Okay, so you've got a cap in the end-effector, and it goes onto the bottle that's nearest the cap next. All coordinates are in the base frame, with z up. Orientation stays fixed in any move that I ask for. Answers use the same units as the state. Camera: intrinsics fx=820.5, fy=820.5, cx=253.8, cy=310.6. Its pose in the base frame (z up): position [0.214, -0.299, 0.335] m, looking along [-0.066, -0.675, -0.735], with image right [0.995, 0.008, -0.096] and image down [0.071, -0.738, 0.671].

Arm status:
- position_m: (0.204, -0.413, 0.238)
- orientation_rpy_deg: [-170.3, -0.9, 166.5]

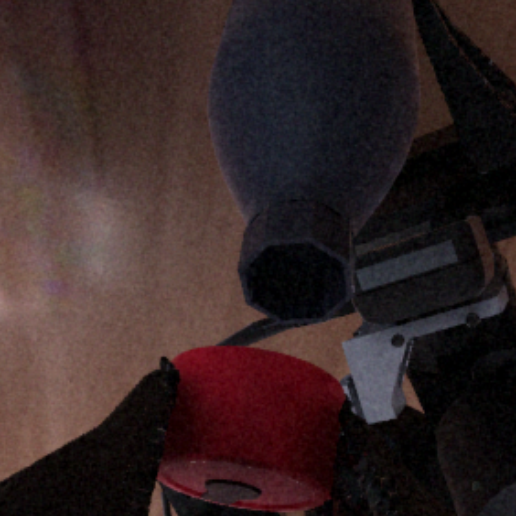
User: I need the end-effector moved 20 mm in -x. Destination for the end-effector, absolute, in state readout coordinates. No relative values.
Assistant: (0.184, -0.413, 0.238)

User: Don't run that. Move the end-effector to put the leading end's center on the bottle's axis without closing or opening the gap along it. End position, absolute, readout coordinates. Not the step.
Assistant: (0.209, -0.423, 0.238)
